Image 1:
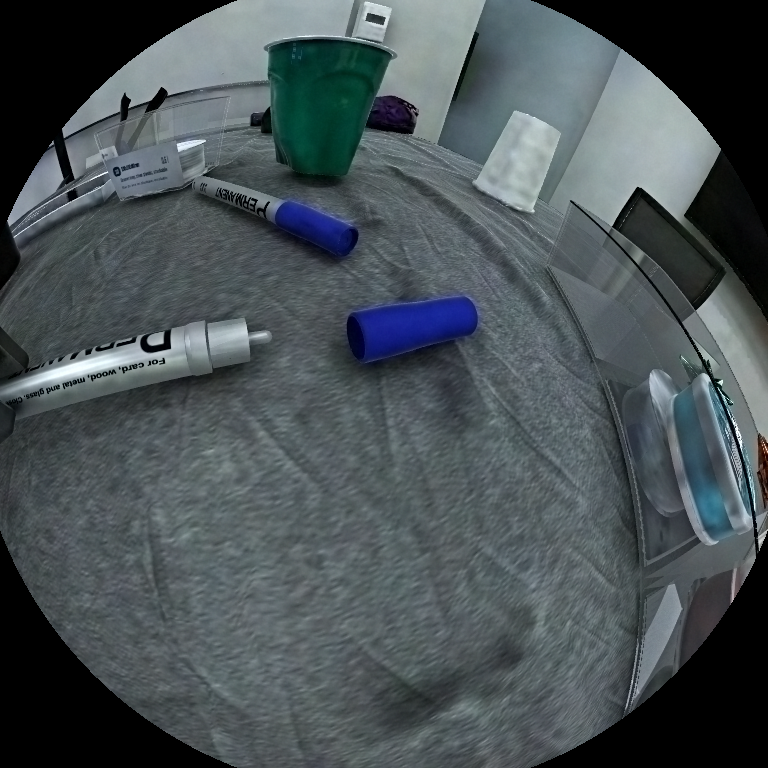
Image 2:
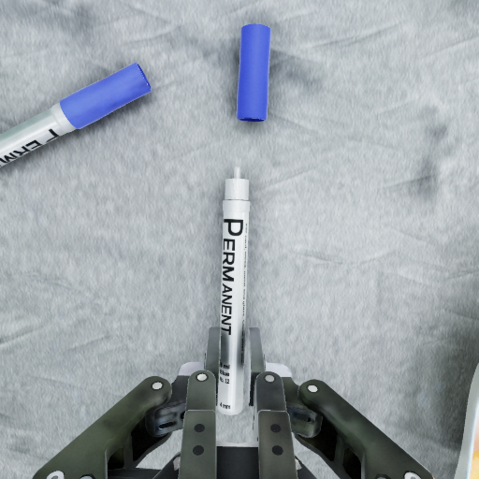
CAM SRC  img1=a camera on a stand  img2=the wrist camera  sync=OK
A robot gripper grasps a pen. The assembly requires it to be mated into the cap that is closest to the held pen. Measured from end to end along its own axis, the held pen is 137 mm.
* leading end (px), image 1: (271, 335)
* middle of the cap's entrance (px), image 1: (355, 338)
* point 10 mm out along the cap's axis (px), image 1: (325, 345)
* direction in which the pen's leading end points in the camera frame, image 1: [0.84, -0.19, 0.51]
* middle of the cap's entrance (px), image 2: (251, 119)
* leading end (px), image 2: (237, 165)
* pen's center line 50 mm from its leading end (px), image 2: (234, 256)
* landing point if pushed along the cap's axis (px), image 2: (239, 118)
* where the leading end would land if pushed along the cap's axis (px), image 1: (348, 318)

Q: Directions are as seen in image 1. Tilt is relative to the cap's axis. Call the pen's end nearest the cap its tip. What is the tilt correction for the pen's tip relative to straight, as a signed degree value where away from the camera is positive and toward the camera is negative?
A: -7°

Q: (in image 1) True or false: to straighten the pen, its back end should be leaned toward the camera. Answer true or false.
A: false

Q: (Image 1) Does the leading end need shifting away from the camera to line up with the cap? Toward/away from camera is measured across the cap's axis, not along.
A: no

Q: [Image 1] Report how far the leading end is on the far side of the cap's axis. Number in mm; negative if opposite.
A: 2

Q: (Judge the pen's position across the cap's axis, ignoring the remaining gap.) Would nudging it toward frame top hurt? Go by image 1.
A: Yes

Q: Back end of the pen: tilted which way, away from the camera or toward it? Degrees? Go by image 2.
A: Toward the camera, 9°

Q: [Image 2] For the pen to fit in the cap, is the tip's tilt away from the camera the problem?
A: Yes

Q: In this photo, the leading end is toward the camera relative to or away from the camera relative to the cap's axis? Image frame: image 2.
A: toward

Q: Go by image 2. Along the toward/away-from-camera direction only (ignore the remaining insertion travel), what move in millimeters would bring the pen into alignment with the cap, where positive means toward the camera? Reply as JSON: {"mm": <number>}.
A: {"mm": -3}
